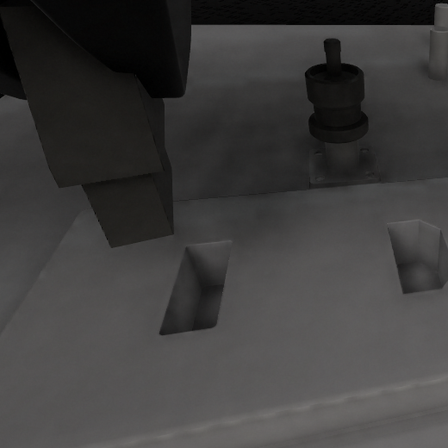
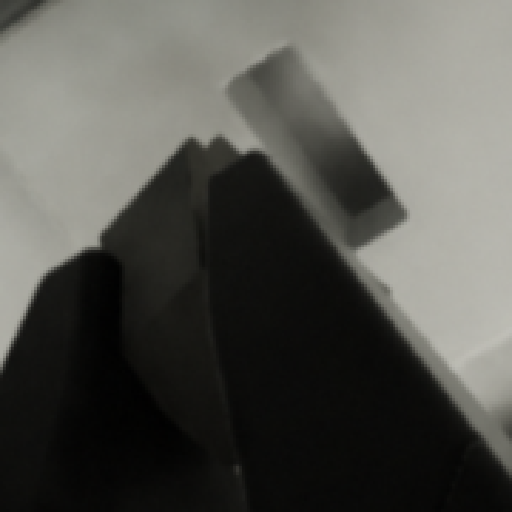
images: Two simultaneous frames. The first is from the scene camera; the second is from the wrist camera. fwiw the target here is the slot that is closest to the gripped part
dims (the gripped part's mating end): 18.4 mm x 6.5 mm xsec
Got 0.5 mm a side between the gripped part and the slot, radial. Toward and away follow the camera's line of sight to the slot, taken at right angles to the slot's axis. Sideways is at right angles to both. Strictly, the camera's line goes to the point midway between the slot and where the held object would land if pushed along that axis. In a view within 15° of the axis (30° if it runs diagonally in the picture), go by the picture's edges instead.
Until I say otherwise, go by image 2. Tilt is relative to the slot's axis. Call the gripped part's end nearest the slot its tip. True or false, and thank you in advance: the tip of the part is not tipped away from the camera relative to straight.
False
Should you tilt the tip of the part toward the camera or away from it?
toward
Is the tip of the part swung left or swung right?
It's swung right.
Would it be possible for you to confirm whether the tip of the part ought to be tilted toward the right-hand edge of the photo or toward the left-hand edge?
It ought to be tilted toward the left-hand edge.
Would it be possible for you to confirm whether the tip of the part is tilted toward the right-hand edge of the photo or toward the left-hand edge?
It is tilted toward the right-hand edge.
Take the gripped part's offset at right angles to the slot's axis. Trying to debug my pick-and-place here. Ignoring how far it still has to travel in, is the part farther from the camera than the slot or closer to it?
Farther
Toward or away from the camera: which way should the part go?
Toward the camera
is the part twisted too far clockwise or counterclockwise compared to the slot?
counterclockwise
